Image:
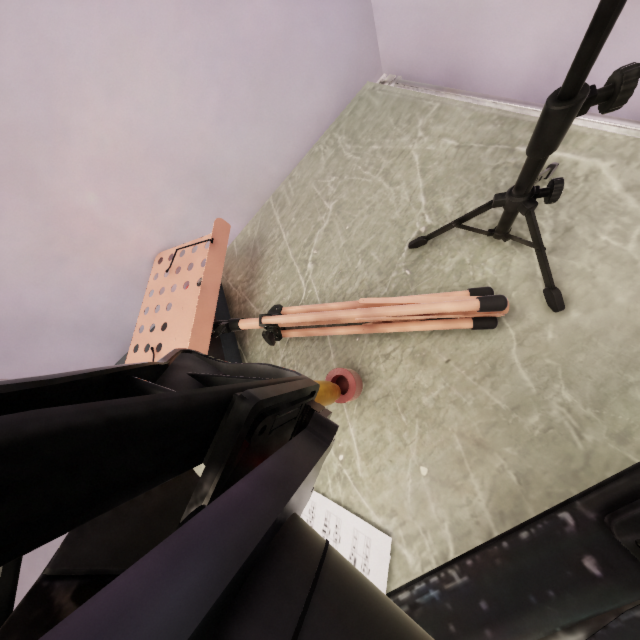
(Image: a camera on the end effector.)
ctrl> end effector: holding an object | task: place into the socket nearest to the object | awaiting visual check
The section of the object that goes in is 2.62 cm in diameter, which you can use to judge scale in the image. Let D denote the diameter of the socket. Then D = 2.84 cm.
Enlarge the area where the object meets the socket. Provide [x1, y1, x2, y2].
[290, 340, 390, 440]
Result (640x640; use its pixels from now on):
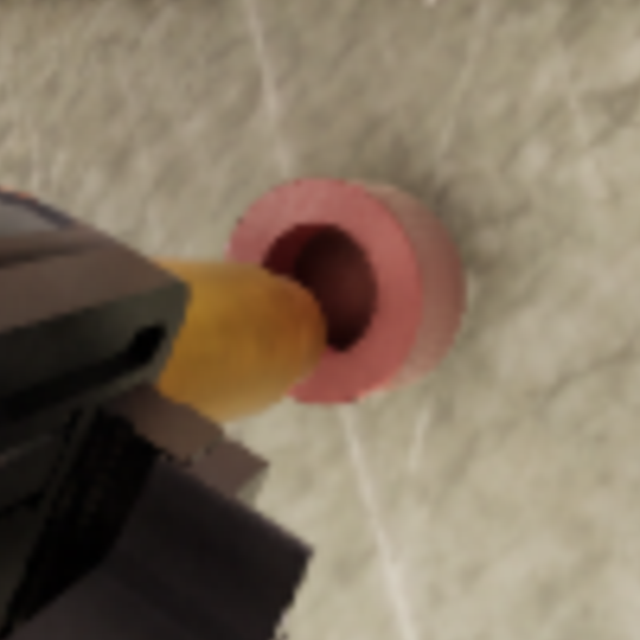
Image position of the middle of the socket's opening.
(316,288)
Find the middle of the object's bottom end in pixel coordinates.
(277,331)
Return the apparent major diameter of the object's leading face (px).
112 px
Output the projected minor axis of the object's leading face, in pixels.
95 px
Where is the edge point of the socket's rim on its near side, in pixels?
(376,282)
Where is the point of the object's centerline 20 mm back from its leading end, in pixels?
(237,337)
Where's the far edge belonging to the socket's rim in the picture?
(258,294)
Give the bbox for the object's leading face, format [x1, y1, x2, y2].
[230, 276, 326, 388]
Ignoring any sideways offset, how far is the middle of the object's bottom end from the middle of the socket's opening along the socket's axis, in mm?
Hard to tell at this size: roughly 0 to 24 mm. A closer look would settle it.
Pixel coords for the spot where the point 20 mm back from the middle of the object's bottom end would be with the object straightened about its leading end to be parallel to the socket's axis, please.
(238,337)
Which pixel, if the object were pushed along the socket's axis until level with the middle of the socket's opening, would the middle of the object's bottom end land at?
(278,331)
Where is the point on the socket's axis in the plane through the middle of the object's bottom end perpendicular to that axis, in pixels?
(315,288)
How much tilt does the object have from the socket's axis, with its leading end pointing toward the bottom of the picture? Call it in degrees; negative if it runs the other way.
0
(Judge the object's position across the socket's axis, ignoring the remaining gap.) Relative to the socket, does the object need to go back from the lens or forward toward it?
Forward toward the lens, 10.0 mm.
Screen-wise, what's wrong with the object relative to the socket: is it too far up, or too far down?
It's too far down on the screen.
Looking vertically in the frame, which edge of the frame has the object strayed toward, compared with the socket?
The bottom edge
